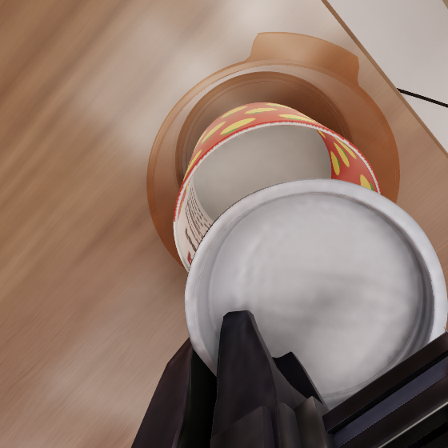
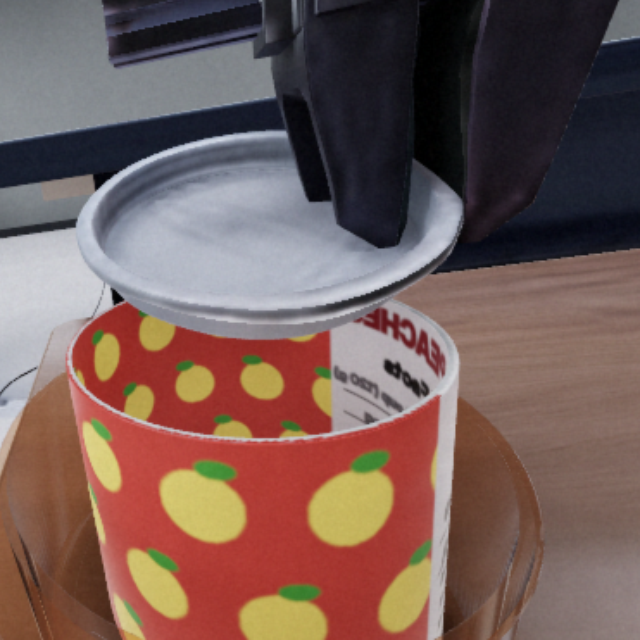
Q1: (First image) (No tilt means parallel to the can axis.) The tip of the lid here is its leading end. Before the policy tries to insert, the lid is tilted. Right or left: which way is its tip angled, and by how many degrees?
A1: Right, 6 degrees
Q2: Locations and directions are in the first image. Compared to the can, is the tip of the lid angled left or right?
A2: Right.
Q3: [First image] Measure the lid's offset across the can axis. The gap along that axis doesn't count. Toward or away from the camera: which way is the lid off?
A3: Away from the camera
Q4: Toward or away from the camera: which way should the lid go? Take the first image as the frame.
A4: Toward the camera
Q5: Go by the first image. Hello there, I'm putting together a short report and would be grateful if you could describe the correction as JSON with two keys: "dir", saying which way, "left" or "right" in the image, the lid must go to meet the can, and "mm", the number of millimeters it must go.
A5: {"dir": "left", "mm": 0.8}
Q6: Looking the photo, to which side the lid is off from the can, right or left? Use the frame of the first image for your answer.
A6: Right
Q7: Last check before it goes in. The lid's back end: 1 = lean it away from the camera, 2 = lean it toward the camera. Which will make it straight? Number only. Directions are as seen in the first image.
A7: 1
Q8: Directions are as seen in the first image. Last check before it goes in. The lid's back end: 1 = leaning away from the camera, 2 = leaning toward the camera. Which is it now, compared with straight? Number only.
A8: 2
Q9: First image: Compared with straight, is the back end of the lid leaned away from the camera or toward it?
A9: Toward the camera
